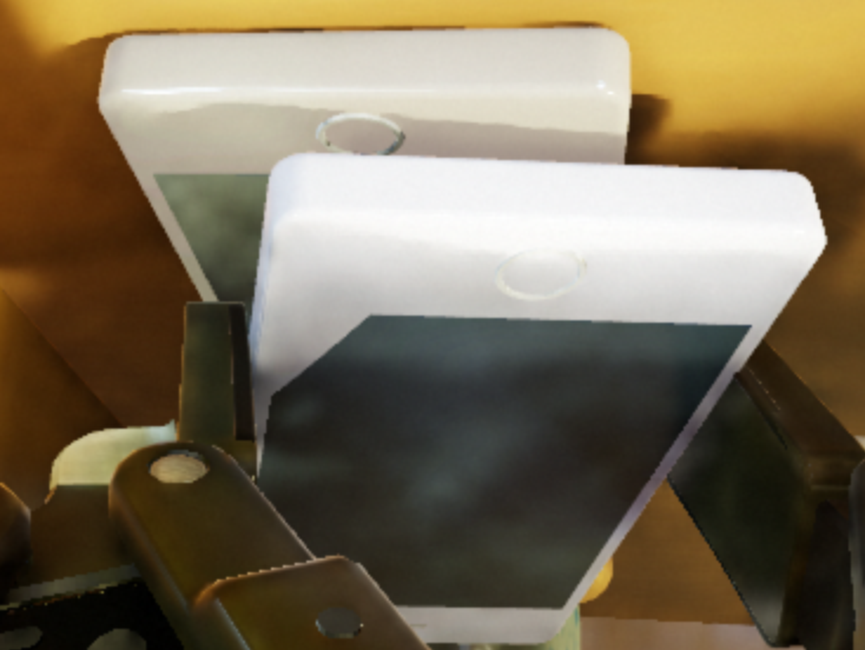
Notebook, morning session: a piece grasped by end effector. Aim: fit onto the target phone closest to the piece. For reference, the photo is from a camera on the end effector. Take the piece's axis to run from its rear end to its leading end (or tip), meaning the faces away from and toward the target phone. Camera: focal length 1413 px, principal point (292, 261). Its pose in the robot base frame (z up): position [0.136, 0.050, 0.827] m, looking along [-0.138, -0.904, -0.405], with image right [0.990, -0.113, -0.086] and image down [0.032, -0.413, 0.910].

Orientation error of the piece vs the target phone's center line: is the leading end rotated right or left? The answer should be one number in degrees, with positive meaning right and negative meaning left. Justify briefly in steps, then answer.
Leading end at (445, 432)
10 mm back along its center line: (451, 506)
If it were straight, that would be at (442, 511)
The difference has a component of 9.2 px right
At about 8.31 px/mm, that's 9.2 / 8.31 = 1.1 mm
Its rear end leans asin(1.1 / 10) = 6° that way, so its leading end points left
So: -6
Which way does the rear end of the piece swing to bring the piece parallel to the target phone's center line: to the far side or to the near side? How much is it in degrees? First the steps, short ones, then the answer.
Leading end at (445, 432)
10 mm back along its center line: (451, 506)
If it were straight, that would be at (442, 511)
The difference has a component of 3.8 px to the near side
At about 2.09 px/mm, that's 3.8 / 2.09 = 1.8 mm
Its rear end leans asin(1.8 / 10) = 10° that way, so its leading end points to the far side
So: far side, 10 deg
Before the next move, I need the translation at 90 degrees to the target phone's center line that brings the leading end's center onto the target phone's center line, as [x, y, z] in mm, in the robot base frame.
[-6.3, 0.1, 0.0]
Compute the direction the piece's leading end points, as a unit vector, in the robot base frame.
[-0.12, -0.18, -0.98]
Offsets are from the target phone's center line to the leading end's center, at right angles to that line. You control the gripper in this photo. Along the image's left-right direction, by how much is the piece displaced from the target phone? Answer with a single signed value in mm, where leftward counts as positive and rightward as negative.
-6.3 mm
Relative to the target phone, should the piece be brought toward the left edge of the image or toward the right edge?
It should be brought toward the left edge.
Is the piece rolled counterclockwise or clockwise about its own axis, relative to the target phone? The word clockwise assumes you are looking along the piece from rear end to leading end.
clockwise
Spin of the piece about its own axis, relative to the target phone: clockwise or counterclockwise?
clockwise
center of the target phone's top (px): (401, 315)
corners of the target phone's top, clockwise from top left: (82, 98), (636, 93), (596, 447), (273, 436)
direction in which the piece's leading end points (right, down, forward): [-0.01, -0.82, 0.57]
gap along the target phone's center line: 15.5 mm
